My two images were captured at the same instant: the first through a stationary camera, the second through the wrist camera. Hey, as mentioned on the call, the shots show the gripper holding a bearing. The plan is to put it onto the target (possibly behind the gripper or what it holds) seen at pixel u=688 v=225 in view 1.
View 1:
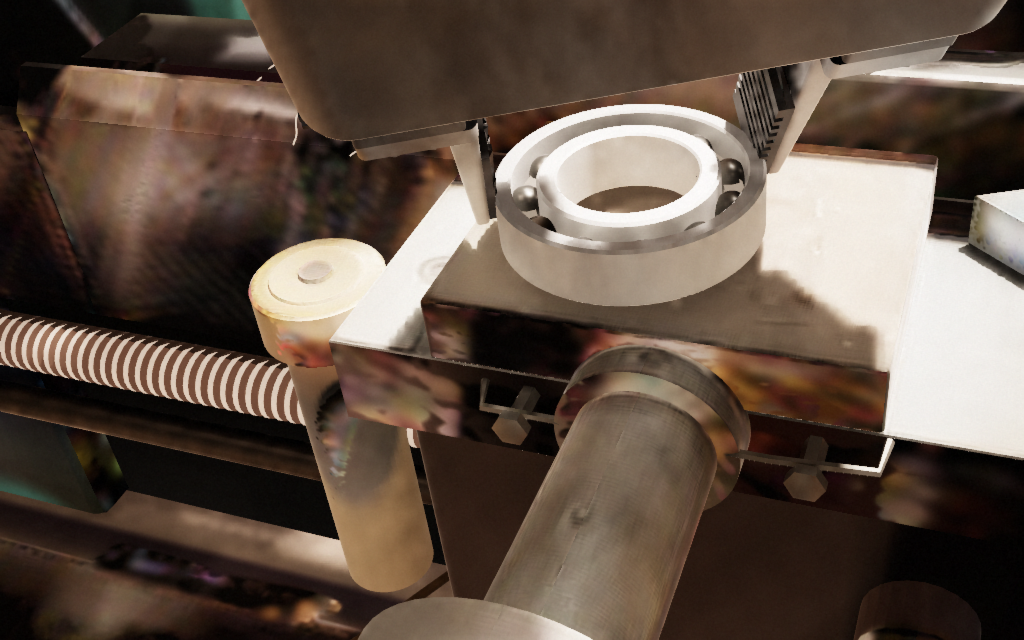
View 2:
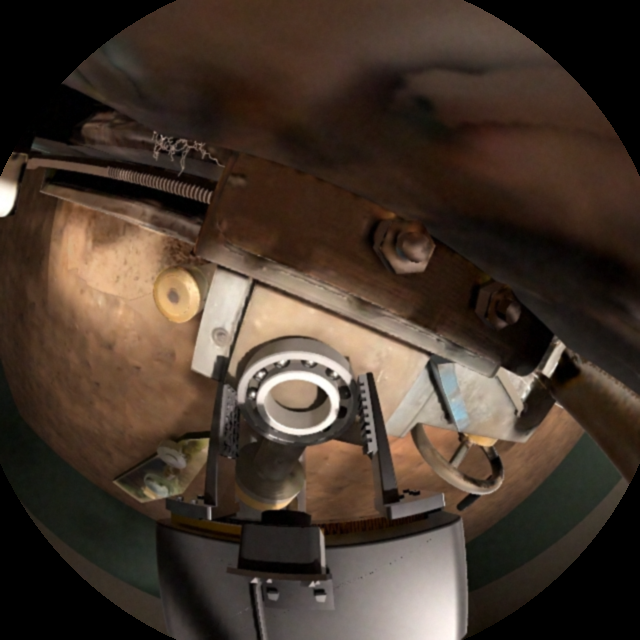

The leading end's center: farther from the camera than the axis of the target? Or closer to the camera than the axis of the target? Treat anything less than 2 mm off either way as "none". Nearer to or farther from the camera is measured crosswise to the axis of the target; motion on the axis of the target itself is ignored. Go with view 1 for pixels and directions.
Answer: closer
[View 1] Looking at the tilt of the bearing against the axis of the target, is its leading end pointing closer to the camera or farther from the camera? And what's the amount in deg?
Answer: farther, 1 degree
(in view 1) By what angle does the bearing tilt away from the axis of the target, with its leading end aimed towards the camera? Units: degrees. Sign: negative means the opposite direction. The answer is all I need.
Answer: -1
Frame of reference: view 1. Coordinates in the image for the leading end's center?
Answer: [631, 225]
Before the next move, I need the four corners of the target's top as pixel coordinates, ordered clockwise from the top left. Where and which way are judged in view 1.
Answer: [544, 120], [939, 155], [891, 373], [416, 301]
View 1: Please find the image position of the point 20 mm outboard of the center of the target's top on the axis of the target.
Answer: [686, 161]
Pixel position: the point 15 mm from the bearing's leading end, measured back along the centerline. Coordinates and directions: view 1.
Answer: [628, 177]
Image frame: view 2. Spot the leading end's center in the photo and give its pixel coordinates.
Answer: [299, 389]
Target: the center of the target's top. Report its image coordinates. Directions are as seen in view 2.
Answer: [324, 379]
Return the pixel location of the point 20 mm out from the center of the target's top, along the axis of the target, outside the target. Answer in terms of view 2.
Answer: [326, 399]
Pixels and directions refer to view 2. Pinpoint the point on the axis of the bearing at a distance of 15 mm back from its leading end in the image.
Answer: [297, 404]
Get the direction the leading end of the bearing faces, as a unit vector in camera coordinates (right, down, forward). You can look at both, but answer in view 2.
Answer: [-0.03, -0.34, 0.94]
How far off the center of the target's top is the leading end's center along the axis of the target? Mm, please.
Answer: 5 mm
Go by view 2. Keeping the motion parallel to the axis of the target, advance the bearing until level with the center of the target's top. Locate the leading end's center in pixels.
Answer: [299, 385]
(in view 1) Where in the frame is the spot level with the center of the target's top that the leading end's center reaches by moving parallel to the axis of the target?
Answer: [632, 239]
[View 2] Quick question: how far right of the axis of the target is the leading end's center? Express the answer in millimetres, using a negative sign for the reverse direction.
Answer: -16
